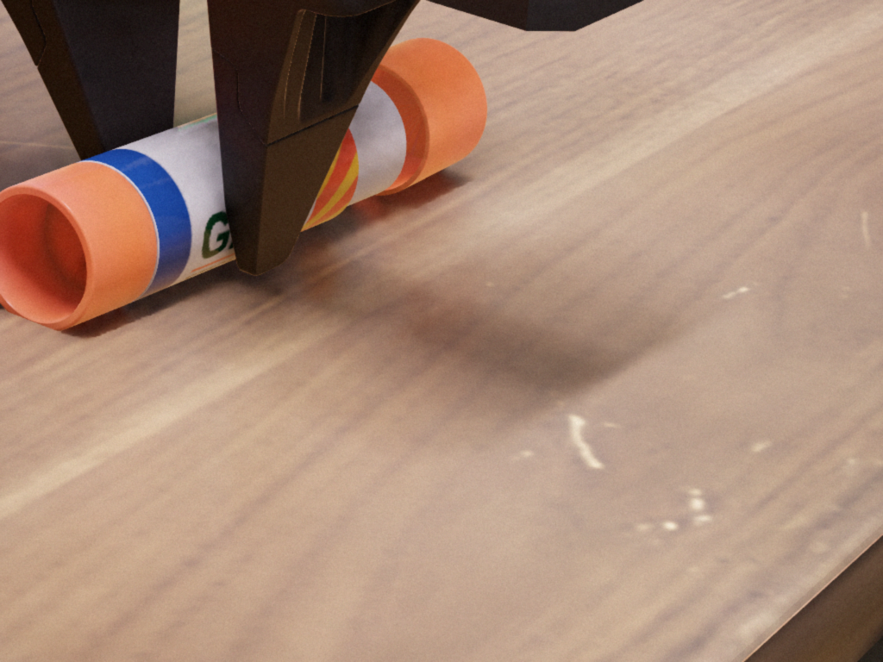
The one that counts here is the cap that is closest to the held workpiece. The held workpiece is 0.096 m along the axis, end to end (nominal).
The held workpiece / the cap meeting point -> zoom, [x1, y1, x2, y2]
[40, 0, 500, 460]
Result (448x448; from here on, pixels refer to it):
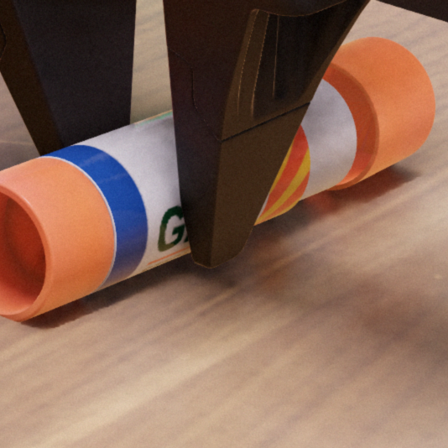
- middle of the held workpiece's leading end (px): (307, 131)
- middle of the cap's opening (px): (321, 125)
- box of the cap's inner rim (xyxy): [268, 64, 375, 186]
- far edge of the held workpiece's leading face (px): (265, 151)
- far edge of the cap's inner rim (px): (275, 146)
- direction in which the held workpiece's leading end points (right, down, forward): [0.56, -0.27, 0.78]
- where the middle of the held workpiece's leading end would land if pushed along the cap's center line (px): (319, 126)
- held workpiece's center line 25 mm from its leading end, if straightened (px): (242, 161)
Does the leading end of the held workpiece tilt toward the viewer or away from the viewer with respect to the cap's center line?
toward
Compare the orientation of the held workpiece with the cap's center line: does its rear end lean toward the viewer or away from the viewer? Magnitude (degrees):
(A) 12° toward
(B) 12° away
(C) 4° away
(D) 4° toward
C
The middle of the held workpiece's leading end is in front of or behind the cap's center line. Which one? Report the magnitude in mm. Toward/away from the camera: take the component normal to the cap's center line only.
0.4 mm behind
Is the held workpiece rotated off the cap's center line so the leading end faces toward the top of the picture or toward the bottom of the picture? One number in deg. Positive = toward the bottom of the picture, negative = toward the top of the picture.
2
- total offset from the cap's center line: 0.5 mm
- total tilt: 5°
